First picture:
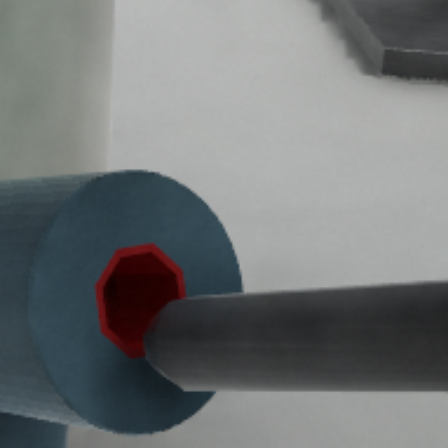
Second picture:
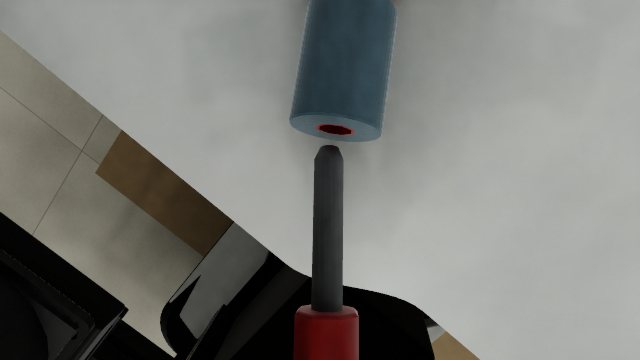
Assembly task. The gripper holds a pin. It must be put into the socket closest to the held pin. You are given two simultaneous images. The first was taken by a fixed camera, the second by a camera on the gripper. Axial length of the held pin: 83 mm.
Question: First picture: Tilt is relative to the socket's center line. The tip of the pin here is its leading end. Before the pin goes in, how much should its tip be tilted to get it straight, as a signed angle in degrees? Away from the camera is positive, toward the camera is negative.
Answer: +6.9°

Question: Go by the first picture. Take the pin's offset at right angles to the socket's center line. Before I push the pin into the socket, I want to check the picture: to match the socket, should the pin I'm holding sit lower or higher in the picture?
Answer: higher

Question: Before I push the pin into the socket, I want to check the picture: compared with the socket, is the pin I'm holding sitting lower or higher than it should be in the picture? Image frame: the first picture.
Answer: lower

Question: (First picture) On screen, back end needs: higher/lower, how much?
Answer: Lower, 4.4°

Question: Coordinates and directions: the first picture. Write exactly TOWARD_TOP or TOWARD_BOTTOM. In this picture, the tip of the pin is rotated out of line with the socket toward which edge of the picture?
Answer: TOWARD_BOTTOM
